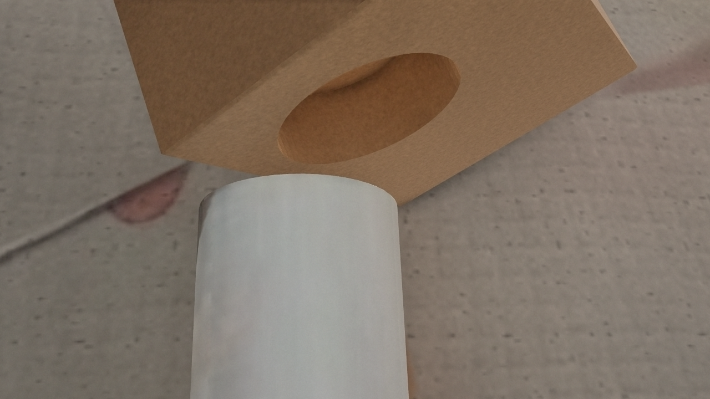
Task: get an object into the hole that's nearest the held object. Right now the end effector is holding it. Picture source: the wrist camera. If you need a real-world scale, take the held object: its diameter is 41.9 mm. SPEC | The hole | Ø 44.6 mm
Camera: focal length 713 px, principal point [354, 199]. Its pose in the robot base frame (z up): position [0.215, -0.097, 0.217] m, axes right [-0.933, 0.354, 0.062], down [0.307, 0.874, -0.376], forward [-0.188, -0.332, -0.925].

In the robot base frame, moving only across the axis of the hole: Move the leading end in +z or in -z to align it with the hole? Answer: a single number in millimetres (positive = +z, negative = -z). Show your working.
Move right ≈ 22.7 mm, along [-0.98, 0.00, 0.19]
Move away from the camera ≈ 5.2 mm, along [-0.19, 0.00, -0.98]
z: 22.7 × 0.19 + 5.2 × -0.98 = -0.8 mm
So: -0.8

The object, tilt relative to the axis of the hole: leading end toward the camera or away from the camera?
away

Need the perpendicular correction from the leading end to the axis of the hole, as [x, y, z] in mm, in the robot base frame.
[-23.3, 0.0, -0.7]

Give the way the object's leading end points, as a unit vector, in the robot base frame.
[-0.32, -0.95, 0.02]

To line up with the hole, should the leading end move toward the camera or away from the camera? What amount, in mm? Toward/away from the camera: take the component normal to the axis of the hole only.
away, 5.2 mm

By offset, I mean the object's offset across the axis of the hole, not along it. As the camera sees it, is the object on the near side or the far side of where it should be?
the near side

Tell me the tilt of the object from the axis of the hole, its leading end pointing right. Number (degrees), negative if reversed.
19

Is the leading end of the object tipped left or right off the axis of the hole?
right

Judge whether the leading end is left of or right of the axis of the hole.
left

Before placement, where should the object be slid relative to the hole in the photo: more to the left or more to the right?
It should be slid more to the right.

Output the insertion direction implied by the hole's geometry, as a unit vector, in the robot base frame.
[0.00, -1.00, 0.00]
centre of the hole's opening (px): [370, 113]
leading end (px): [299, 211]
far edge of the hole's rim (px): [379, 150]
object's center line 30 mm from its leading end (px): [300, 353]
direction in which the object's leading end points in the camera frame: [-0.04, -0.93, 0.36]
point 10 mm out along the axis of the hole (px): [386, 151]
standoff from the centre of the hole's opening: 17.5 mm
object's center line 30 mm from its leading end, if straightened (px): [348, 343]
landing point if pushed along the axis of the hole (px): [273, 142]
